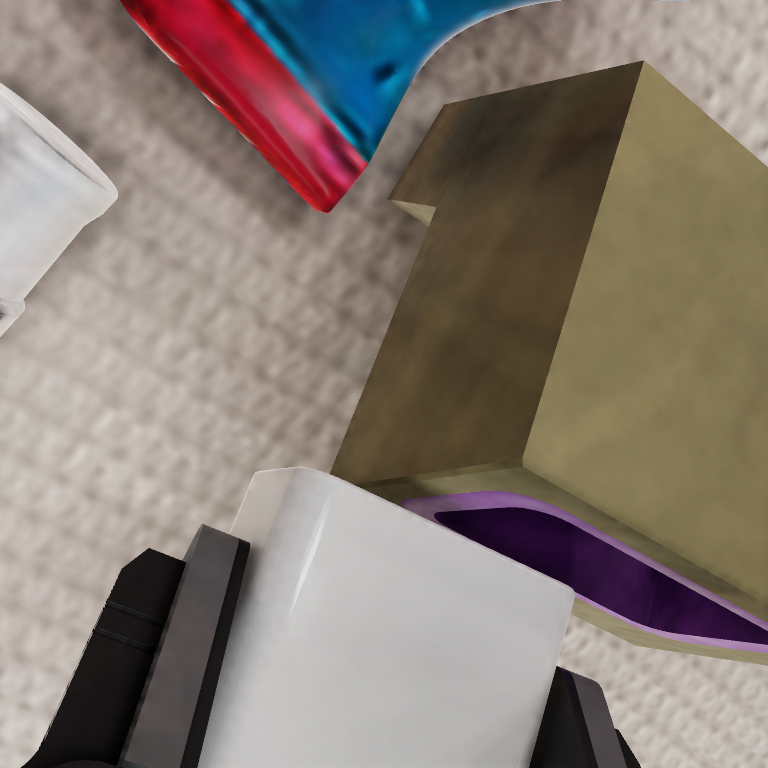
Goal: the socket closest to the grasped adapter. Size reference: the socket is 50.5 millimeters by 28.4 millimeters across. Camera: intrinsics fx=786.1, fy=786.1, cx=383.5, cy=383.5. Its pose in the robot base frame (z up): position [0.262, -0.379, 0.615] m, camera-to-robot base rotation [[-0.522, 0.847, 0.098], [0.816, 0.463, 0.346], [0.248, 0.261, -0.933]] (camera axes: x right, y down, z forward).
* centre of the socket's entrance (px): [604, 579]
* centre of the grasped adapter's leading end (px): [415, 531]
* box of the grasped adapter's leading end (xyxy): [246, 462, 591, 595]
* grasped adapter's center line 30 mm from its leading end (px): [344, 736]
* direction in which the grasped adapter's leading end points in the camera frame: [0.34, -0.89, 0.31]
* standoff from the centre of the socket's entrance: 3.0 mm
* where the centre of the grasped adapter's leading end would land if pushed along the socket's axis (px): [421, 512]

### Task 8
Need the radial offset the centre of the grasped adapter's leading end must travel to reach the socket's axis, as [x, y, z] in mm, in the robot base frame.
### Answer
[-6.4, 25.4, 11.7]

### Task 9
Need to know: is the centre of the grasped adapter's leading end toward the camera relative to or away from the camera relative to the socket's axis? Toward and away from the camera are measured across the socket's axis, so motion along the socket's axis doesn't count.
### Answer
toward

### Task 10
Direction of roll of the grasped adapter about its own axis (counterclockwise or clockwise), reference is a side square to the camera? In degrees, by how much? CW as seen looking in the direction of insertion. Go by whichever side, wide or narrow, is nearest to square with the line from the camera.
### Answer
clockwise, 28°

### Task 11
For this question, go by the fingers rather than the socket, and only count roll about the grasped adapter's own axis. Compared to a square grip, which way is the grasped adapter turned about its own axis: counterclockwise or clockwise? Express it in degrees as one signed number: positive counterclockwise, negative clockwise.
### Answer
-9

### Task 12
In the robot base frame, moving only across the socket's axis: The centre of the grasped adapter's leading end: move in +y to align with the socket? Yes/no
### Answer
yes

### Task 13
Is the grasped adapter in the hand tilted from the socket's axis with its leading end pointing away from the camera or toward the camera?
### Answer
toward

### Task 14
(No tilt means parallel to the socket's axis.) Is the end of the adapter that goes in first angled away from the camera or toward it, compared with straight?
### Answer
toward

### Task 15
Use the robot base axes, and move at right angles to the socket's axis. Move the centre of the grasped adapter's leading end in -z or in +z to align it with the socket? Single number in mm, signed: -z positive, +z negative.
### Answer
-11.7

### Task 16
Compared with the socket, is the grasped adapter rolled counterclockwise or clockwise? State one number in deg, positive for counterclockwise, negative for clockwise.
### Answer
0

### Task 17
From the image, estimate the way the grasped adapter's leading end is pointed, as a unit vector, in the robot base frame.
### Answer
[-0.90, -0.03, -0.44]
